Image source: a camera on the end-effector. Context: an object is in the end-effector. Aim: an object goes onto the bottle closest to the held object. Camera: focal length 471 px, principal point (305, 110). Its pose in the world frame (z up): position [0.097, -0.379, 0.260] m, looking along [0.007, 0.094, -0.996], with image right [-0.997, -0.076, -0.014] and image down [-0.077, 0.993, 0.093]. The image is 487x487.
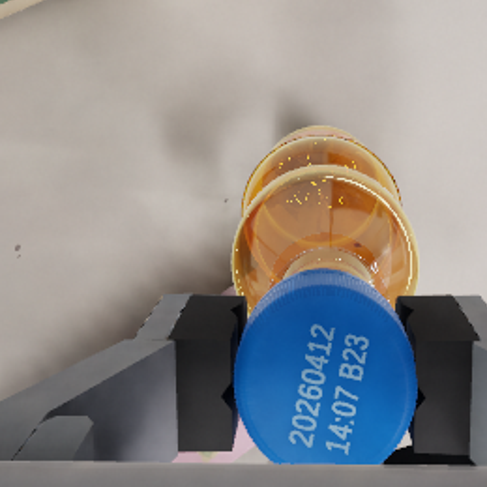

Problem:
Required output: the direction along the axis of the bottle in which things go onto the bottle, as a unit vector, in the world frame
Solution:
[0.00, 0.00, -1.00]

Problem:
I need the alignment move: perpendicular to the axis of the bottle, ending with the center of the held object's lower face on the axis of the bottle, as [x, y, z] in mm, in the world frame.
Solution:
[-2.8, 11.1, 0.0]

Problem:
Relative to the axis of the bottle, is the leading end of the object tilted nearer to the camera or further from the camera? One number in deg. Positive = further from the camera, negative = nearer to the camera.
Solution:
13

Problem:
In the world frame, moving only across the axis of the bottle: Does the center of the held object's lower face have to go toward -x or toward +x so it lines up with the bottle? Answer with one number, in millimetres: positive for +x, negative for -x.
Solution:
-3

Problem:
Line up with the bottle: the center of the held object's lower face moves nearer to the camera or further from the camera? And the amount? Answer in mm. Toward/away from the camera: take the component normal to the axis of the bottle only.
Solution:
11 mm further

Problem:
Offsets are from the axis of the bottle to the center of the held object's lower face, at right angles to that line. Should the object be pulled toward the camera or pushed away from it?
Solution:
pushed

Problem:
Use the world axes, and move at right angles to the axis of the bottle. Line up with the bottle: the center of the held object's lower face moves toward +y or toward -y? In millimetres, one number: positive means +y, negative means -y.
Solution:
11

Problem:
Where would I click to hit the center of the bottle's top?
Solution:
(328, 315)

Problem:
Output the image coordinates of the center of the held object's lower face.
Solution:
(323, 349)

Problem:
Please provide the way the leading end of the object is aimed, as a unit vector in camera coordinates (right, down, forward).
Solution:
[0.03, 0.13, 0.99]

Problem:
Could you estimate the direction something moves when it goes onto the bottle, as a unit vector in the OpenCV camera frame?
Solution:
[0.01, -0.09, 1.00]

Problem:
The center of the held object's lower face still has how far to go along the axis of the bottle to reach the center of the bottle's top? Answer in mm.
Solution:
32 mm

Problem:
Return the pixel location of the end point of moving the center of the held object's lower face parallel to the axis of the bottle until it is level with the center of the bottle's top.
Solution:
(320, 271)

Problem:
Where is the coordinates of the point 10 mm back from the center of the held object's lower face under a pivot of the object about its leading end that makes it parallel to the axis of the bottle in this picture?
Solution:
(325, 388)
